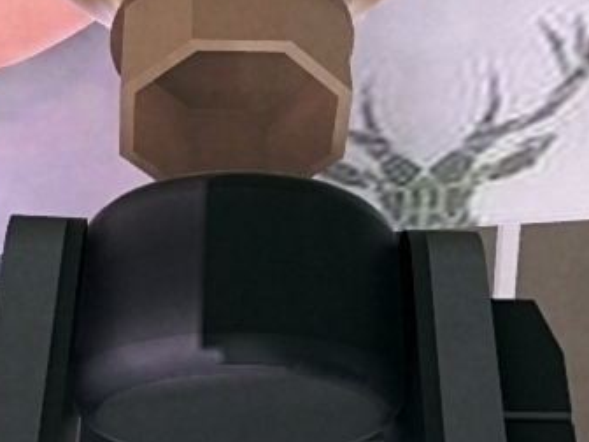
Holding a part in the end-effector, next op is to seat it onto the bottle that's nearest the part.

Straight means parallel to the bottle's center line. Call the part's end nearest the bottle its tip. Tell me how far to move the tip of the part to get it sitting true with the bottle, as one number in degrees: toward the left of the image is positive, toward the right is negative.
2°

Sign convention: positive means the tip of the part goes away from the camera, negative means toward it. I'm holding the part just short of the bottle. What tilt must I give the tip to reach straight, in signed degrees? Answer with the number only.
15

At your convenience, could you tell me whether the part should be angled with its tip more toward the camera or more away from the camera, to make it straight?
Away

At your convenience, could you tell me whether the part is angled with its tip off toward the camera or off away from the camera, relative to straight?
Toward

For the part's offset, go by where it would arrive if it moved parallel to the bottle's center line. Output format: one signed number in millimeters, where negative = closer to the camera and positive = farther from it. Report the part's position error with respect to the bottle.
3
